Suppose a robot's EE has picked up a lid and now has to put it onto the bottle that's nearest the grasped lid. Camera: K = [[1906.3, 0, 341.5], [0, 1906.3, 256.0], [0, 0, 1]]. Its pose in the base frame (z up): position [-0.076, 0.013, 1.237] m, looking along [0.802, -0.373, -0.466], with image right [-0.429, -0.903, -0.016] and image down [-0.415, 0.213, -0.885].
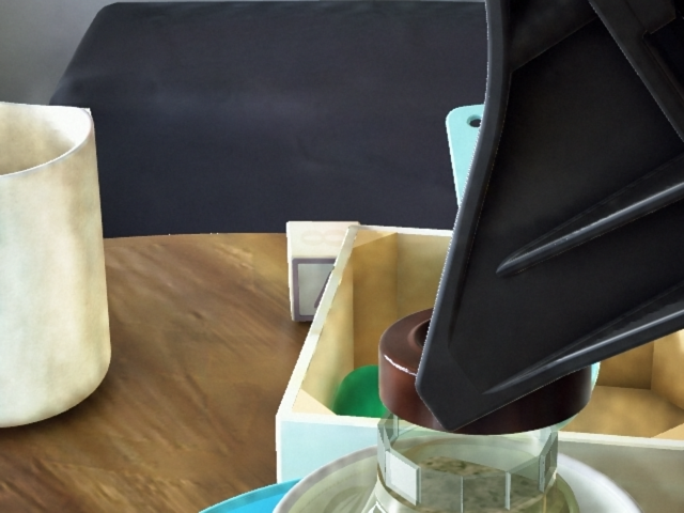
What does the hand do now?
Tilt the lid's upper end 8 degrees toward the viewer, pivoting on its bottom. Shift the lid 3.6 mm to the left and 3.7 mm away from the viewer. Then slide it straight on.

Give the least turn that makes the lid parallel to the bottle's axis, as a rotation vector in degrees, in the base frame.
[-3, -8, 0]

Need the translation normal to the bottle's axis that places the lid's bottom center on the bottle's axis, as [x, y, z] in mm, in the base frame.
[5.0, 1.3, 0.0]

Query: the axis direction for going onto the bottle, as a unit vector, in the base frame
[0.00, 0.00, -1.00]

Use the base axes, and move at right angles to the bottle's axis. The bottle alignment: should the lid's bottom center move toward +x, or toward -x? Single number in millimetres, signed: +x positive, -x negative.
5.0

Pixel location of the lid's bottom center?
(485, 391)

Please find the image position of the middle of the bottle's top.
(467, 427)

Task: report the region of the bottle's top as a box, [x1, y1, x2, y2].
[377, 380, 557, 478]

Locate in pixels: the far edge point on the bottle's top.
(468, 380)

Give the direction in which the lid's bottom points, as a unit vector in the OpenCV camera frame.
[0.03, 0.94, 0.34]

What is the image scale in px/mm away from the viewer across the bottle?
2.5

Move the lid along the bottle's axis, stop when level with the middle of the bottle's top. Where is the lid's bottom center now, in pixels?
(484, 437)
